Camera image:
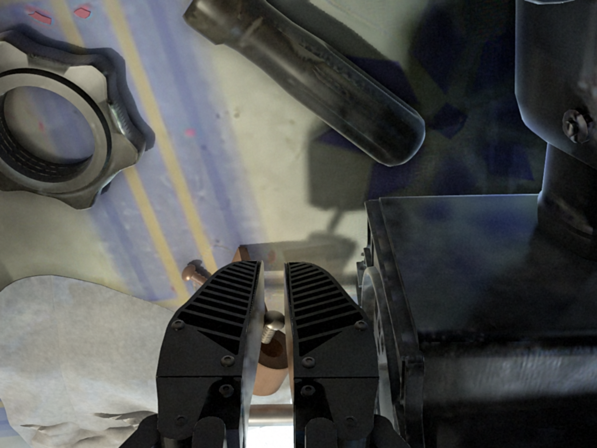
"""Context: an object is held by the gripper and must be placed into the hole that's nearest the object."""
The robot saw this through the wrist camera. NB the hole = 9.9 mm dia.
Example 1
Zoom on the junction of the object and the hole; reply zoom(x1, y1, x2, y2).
zoom(220, 270, 320, 370)
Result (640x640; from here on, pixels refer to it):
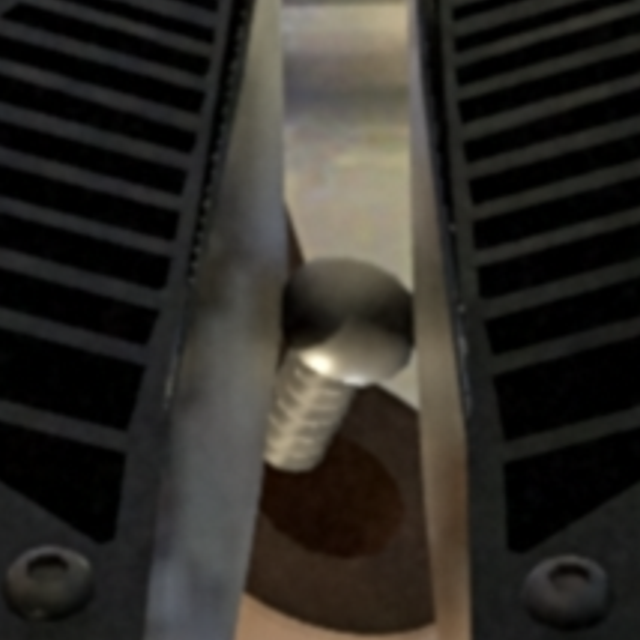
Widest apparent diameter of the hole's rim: 166 px
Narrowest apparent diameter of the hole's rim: 116 px
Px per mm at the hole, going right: 17.0
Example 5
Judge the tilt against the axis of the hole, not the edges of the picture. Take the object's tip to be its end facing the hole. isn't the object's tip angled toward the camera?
no
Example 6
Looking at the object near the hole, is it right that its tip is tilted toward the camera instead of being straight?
No
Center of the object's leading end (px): (277, 458)
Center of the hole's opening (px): (326, 492)
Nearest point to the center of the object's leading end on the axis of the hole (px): (339, 468)
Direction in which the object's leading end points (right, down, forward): [-0.35, 0.72, 0.60]
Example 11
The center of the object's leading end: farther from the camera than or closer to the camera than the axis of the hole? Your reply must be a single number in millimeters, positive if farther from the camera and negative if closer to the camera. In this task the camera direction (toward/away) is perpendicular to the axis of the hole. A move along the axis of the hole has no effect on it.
-1.8
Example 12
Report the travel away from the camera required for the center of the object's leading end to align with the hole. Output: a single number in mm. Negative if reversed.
+1.8
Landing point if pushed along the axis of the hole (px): (264, 482)
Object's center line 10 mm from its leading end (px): (332, 352)
